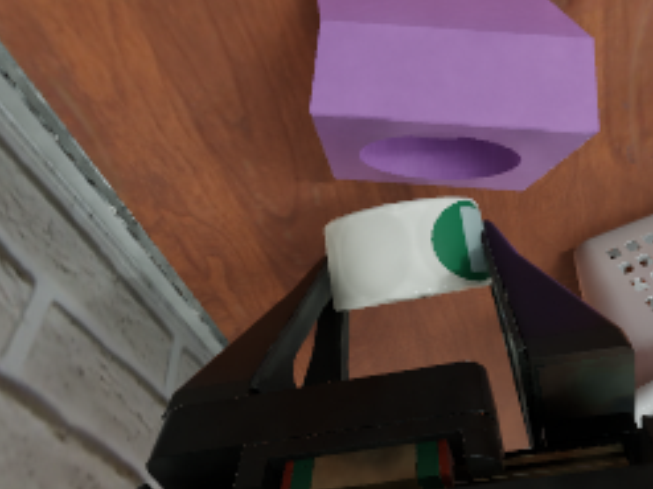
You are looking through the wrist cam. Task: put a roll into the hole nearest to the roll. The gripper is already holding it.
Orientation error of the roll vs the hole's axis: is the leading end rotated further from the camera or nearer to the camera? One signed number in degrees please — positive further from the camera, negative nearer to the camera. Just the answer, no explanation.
-1
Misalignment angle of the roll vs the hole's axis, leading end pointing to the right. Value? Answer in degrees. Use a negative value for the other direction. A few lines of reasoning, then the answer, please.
Leading end at (400, 215)
20 mm back along its center line: (410, 273)
If it were straight, that would be at (397, 274)
The difference has a component of 13.3 px to the right
At about 2.96 px/mm, that's 13.3 / 2.96 = 4.5 mm
Its rear end leans asin(4.5 / 20) = 13° that way, so its leading end points to the left
Final answer: -13
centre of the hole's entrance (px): (438, 160)
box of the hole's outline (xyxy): [359, 135, 521, 179]
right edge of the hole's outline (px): (519, 164)
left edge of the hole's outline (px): (359, 156)
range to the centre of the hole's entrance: 17.7 cm
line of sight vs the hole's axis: 74°
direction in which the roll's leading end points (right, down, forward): [-0.16, -0.94, 0.29]
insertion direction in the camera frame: [0.06, -0.95, 0.30]
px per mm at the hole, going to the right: 2.9
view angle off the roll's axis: 81°
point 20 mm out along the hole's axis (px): (436, 218)
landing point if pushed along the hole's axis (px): (403, 164)
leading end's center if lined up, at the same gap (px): (436, 213)
